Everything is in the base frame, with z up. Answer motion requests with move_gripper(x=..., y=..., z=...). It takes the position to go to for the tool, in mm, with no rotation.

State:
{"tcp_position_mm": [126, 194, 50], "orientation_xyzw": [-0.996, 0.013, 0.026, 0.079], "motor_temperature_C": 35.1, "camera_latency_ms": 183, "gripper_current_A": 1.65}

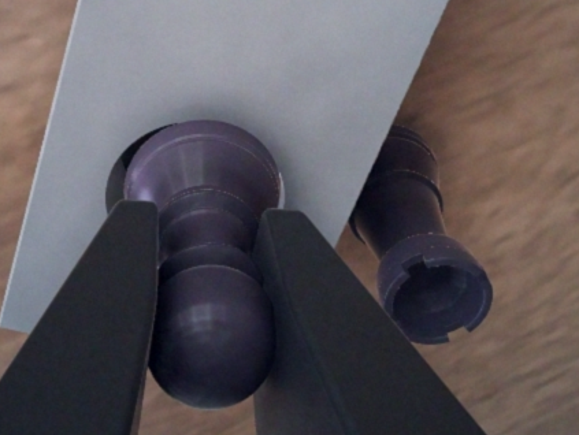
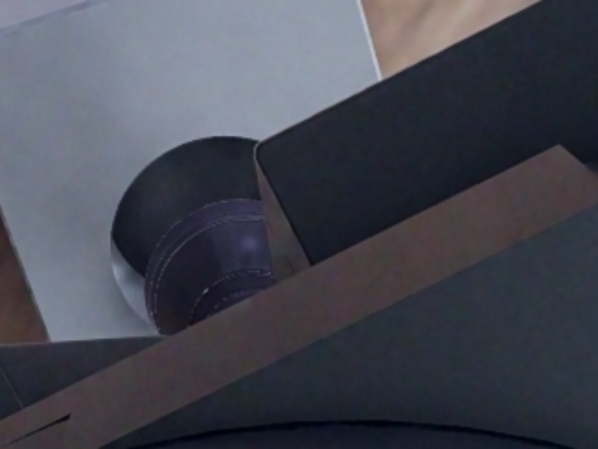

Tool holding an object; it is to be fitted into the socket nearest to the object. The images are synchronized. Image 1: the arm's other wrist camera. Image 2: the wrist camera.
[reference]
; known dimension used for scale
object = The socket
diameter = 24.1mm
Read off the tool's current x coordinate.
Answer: 126

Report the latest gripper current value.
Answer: 1.65 A

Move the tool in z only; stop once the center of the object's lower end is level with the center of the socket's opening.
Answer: move_gripper(x=126, y=194, z=47)
